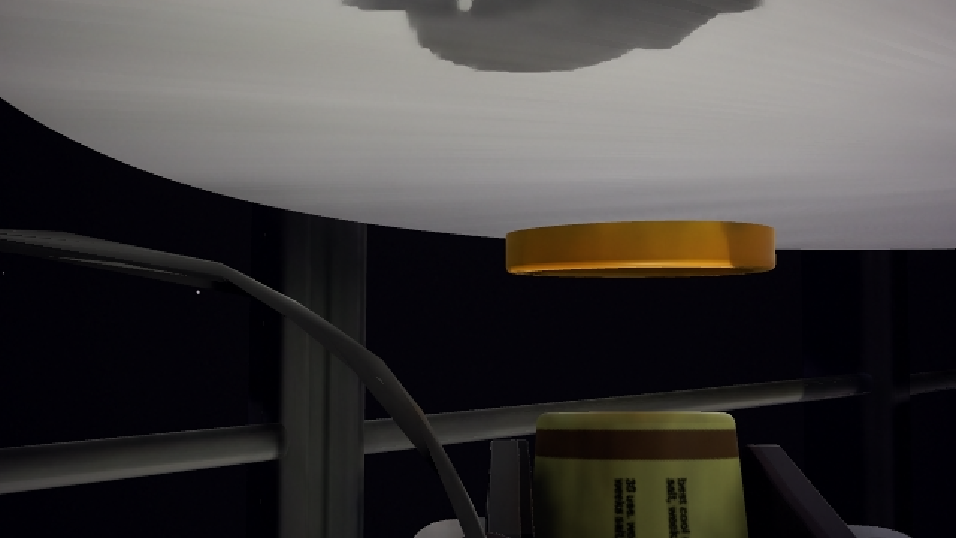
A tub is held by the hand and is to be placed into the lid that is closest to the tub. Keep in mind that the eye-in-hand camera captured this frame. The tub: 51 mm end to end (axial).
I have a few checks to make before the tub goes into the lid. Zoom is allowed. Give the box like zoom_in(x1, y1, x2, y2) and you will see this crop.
zoom_in(390, 108, 820, 538)
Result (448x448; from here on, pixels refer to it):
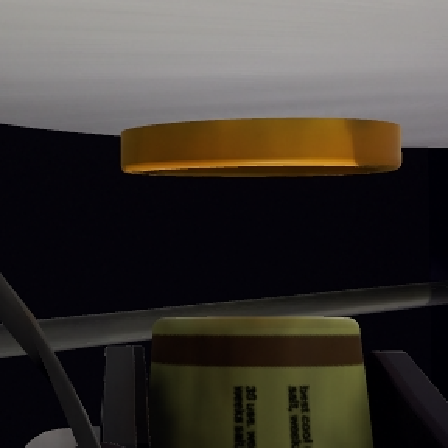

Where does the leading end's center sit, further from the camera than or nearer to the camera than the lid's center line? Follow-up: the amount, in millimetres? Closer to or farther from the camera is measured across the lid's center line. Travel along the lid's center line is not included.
Unclear from this view: somewhere between 11.0 mm nearer and 15.0 mm further. A closer look or another angle would help.

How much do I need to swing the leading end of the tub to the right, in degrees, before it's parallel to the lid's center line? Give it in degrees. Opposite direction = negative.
2

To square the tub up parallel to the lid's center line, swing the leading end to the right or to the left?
right

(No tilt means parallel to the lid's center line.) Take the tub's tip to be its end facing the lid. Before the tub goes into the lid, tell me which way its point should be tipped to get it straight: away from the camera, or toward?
Toward

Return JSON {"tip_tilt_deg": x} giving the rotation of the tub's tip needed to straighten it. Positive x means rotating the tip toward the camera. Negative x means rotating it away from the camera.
{"tip_tilt_deg": 7}
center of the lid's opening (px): (257, 170)
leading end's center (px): (253, 317)
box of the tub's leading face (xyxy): [153, 316, 357, 318]
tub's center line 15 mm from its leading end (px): (256, 400)
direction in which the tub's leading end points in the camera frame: [0.00, -0.98, 0.18]
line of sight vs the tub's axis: 89 deg
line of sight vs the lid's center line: 87 deg
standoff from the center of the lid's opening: 27.2 mm
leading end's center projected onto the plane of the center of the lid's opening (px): (252, 171)
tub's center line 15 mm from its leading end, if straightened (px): (254, 399)
